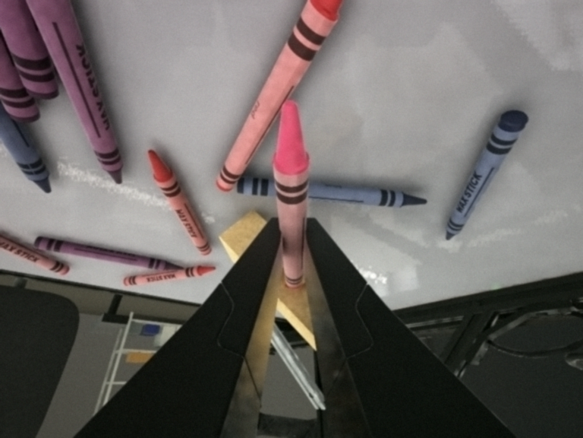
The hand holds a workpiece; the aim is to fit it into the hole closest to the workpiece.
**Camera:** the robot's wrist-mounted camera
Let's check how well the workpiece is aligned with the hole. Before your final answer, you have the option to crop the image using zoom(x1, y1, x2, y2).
zoom(230, 240, 330, 340)
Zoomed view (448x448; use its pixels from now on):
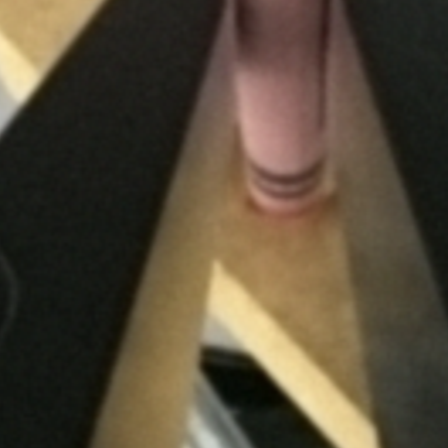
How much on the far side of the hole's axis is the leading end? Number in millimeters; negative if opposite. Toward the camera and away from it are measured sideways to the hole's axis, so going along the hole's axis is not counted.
-3.0
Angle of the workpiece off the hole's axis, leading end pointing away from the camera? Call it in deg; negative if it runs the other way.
-1
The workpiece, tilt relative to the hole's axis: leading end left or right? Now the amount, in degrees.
1° left
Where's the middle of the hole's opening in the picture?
[283, 158]
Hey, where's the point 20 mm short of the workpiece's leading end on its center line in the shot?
[285, 107]
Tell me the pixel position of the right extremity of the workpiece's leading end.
[325, 180]
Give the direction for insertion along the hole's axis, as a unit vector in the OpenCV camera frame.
[0.03, 0.52, 0.85]
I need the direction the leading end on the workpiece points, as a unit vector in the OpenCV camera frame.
[0.02, 0.53, 0.85]
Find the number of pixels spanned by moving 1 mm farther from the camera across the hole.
9.1
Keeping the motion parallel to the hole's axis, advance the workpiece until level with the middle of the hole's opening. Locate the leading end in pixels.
[287, 186]
